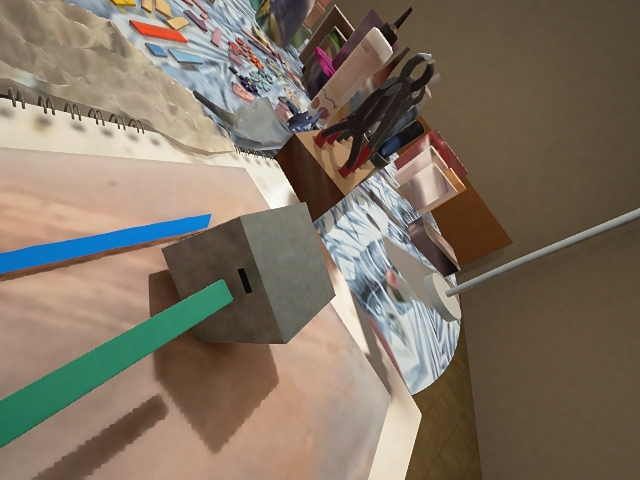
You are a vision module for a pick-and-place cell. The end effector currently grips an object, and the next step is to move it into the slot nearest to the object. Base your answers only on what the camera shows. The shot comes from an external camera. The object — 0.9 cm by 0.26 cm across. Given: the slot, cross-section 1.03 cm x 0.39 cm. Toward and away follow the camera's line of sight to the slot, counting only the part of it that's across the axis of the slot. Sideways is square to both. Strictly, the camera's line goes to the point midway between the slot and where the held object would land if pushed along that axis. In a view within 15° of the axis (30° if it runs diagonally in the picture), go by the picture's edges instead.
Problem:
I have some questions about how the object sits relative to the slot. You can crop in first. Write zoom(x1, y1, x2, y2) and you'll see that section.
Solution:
zoom(150, 220, 270, 340)
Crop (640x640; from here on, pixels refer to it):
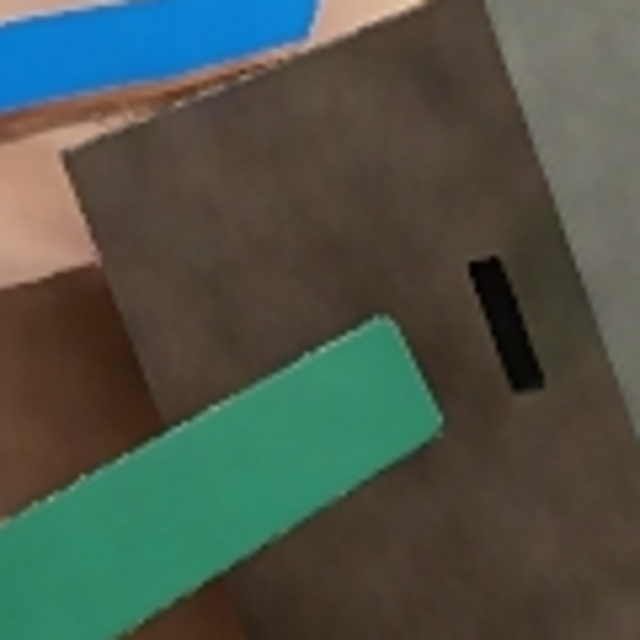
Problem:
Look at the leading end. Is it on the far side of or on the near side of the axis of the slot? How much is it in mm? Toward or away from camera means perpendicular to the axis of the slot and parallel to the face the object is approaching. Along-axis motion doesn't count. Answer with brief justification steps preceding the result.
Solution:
Leading end at (416,371), slot at (506,325)
Gap along the axis ≈ 6.4 mm
Pushed straight in, it lands at (486,335)
Its miss has a component of 21.7 px to the far side
Scale that way ≈ 8.82 px/mm
Offset = 21.7 / 8.82 = 2.5 mm
Answer: Far side, 2.5 mm
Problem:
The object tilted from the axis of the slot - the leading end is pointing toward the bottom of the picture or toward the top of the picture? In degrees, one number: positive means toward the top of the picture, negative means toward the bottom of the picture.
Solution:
4
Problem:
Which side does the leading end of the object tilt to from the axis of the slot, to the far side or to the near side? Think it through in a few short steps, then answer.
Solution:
Leading end at (416,371)
10 mm back along its center line: (281,450)
If it were straight, that would be at (287,436)
The difference has a component of 15.2 px to the far side
At about 8.54 px/mm, that's 15.2 / 8.54 = 1.8 mm
Its rear end leans asin(1.8 / 10) = 10° that way, so its leading end points to the near side
Answer: Near side
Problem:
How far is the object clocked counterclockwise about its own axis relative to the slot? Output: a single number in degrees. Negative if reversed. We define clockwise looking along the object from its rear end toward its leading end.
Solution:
11
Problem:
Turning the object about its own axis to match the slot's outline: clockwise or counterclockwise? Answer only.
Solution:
Clockwise
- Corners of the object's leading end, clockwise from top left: (376,318), (390,310), (457,424), (442,430)
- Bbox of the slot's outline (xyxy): [465, 254, 548, 394]
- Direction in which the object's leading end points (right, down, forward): [0.59, -0.36, 0.72]
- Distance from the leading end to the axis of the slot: 2.5 mm
